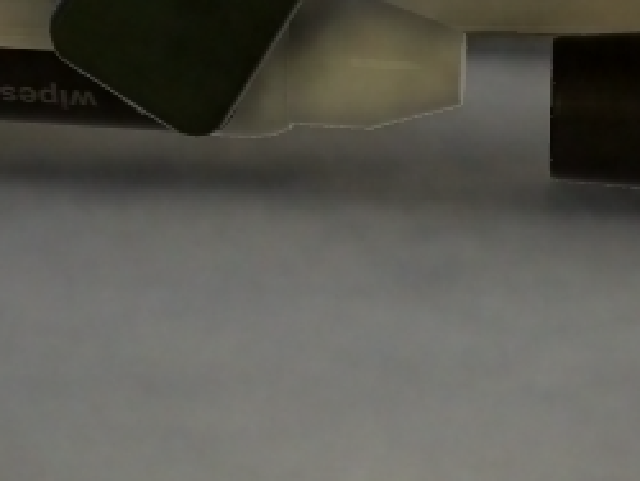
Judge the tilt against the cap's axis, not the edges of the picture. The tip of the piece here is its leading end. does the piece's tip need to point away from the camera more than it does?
yes
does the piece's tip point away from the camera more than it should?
no
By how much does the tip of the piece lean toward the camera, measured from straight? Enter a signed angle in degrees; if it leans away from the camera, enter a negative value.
4°
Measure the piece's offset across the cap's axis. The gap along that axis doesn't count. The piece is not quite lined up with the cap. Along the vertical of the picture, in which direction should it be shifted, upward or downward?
Downward
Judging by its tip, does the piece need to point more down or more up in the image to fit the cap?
up
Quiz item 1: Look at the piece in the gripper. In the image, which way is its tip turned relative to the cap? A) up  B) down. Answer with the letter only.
B
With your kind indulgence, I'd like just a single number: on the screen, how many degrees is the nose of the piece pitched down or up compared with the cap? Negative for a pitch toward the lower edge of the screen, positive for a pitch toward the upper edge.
-2°
